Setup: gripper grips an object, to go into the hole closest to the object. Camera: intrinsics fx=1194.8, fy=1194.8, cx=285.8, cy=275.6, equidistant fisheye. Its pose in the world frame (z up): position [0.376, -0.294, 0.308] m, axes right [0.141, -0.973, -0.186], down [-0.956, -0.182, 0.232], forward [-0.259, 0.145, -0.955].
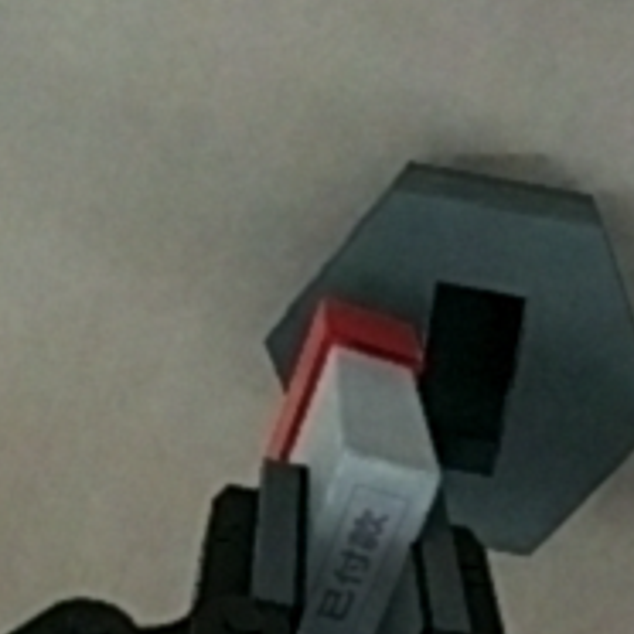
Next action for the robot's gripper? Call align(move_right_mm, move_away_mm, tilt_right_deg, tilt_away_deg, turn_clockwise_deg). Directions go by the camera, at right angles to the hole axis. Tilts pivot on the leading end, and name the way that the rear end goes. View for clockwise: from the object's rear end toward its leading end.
align(23.8, -6.6, -11, 1, -11)
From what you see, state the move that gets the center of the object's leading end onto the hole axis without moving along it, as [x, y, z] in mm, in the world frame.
[4.2, -24.3, 0.0]
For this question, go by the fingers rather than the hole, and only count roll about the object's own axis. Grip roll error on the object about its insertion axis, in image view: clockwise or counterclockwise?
clockwise
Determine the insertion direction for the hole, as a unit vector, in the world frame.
[0.00, 0.00, -1.00]
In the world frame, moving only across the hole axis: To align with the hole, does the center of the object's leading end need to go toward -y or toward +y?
-y
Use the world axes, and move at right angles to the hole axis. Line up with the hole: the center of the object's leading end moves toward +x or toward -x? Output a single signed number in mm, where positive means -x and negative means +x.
-4.2
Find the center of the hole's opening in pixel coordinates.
[465, 381]
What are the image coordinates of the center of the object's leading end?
[334, 398]
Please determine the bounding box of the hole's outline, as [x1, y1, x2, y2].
[400, 279, 531, 478]
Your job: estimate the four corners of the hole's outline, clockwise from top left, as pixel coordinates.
[434, 279], [531, 297], [493, 478], [400, 460]
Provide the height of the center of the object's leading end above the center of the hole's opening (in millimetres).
12.9 mm
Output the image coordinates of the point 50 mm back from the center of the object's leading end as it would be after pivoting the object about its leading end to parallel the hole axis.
[287, 504]
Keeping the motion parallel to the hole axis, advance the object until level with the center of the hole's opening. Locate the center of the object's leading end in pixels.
[344, 378]
